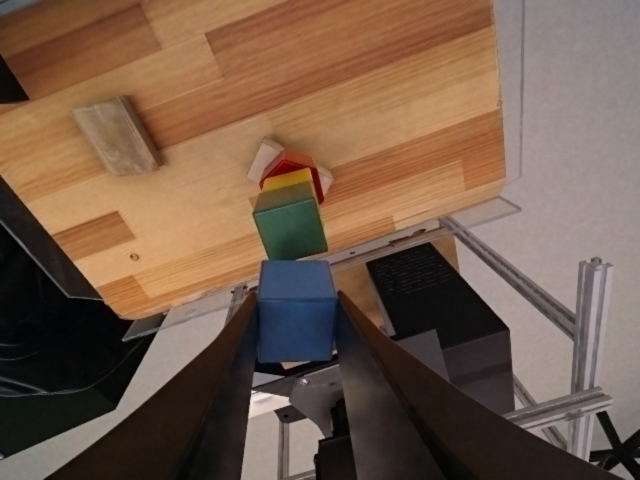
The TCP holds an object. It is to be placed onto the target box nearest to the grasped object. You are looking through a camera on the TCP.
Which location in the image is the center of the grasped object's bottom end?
[294, 288]
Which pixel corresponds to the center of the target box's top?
[291, 233]
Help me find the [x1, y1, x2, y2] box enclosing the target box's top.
[251, 197, 328, 266]
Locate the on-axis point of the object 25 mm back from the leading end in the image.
[296, 328]
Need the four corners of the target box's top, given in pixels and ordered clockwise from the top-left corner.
[251, 213], [314, 197], [328, 252], [270, 266]
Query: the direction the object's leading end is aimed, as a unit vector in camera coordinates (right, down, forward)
[-0.10, -0.45, 0.89]
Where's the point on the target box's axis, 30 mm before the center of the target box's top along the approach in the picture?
[291, 267]
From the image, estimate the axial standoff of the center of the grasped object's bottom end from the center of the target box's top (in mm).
15.8 mm
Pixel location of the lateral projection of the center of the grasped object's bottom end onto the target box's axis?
[291, 249]
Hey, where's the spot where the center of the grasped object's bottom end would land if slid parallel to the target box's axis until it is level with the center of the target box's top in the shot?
[294, 270]
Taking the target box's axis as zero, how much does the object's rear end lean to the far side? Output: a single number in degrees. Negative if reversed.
1
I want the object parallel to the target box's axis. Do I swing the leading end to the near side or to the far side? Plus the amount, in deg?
Far side, 1°
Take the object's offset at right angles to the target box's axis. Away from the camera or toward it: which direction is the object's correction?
Toward the camera.
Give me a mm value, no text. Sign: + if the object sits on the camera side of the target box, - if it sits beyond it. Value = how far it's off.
-19.9
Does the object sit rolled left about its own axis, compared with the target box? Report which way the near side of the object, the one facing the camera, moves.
No
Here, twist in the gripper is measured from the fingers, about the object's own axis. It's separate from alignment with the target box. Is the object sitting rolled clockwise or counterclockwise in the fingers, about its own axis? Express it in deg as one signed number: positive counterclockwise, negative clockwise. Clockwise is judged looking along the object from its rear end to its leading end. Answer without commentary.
-1
